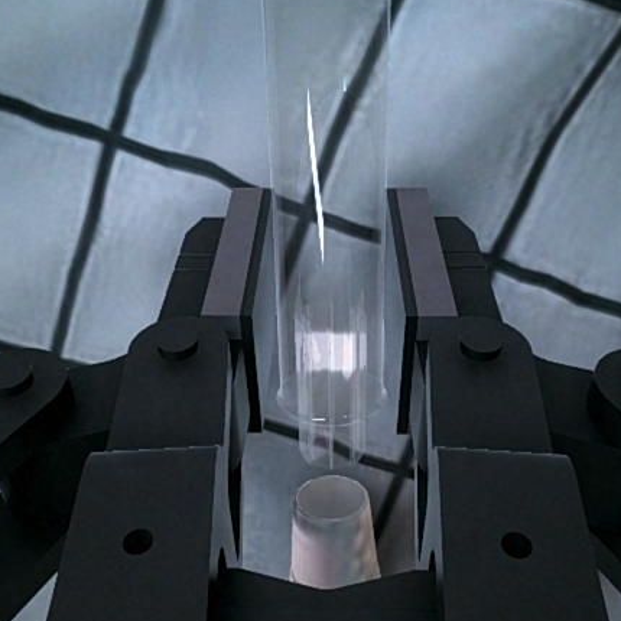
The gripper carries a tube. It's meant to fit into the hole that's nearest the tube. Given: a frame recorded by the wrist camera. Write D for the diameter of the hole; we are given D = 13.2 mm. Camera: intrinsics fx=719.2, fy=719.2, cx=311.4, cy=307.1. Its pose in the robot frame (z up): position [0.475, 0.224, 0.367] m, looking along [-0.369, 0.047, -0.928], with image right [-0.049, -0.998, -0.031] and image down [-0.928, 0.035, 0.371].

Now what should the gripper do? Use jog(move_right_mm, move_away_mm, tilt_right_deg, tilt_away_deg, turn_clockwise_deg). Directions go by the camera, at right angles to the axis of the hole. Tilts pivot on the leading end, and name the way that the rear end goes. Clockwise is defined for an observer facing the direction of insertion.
jog(-0.7, -3.5, -1, 2, 0)

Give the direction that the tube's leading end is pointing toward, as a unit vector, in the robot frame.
[-1.00, 0.03, -0.05]

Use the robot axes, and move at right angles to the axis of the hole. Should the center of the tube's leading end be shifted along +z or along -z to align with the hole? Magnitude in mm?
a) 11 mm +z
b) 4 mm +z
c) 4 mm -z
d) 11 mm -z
b

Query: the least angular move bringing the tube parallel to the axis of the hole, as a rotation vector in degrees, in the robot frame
[0, 2, 2]
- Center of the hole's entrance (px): (331, 497)
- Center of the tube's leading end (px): (332, 449)
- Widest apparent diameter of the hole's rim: 67 px
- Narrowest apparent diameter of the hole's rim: 42 px
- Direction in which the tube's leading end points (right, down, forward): [0.02, 0.91, 0.42]
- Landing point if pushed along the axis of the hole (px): (334, 485)
